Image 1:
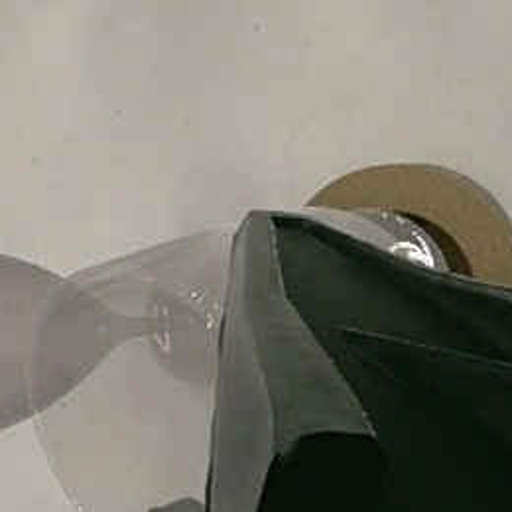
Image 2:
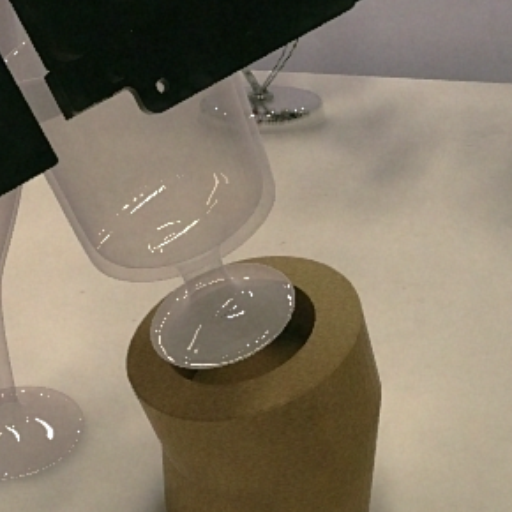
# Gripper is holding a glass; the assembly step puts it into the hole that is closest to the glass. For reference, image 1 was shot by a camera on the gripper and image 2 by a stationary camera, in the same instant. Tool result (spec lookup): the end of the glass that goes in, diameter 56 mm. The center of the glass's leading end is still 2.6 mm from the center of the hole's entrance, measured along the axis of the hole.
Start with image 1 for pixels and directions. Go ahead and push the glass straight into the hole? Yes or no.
No. Move the glass 7 mm to the right and 2 mm toward the bottom of the picture. Then guide it straight in.

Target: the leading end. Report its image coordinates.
[372, 288]

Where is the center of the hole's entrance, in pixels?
[393, 292]

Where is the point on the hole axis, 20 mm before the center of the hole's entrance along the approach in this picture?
[377, 309]

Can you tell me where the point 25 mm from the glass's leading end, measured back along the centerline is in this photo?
[347, 309]

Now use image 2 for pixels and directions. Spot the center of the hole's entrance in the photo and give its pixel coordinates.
[238, 328]

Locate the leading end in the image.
[222, 317]

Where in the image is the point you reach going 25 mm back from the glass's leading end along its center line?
[200, 265]

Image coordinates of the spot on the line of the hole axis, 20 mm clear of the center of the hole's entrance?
[222, 286]

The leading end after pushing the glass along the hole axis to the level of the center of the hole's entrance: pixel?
[224, 322]

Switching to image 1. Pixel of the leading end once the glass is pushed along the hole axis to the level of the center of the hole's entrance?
[374, 286]
